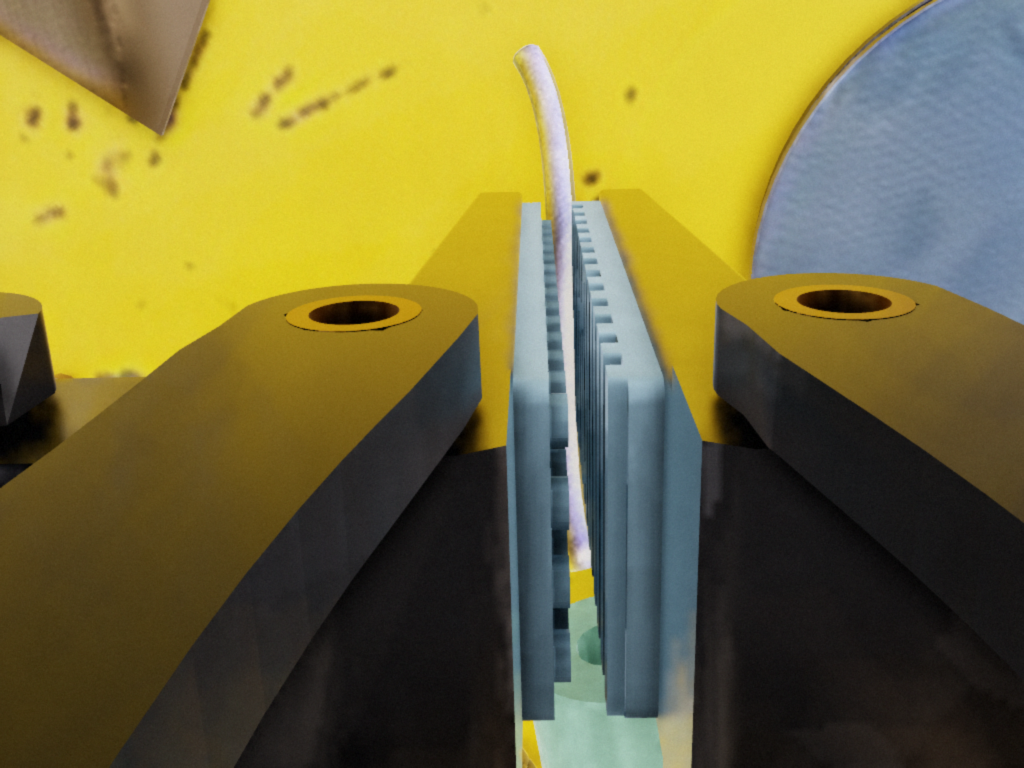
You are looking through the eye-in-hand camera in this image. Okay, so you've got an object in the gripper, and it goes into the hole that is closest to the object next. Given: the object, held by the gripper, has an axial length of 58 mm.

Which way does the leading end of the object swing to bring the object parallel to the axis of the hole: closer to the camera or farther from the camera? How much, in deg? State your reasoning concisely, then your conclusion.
If it were straight, the object would be seen about 61° from end-on
It's seen about 86° from end-on
Its back end leans 86 - 61 = 25° farther from the camera, so its leading end points closer to the camera
So: Farther, 25°
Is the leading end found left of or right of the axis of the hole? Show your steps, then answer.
Leading end at (582, 571), hole at (617, 642)
Gap along the axis ≈ 9.3 mm
Pushed straight in, it lands at (594, 646)
Its miss has a component of 23.6 px left
Scale that way ≈ 9.27 px/mm
Offset = 23.6 / 9.27 = 2.5 mm
So: Left
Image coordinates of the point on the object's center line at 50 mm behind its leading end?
(549, 114)
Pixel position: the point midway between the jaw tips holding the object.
(562, 304)
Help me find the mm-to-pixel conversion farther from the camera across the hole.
5.2
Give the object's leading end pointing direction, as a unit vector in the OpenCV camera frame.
[0.06, 0.99, -0.11]
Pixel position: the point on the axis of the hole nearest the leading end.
(606, 567)
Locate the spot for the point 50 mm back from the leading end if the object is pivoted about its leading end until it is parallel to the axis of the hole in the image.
(502, 86)
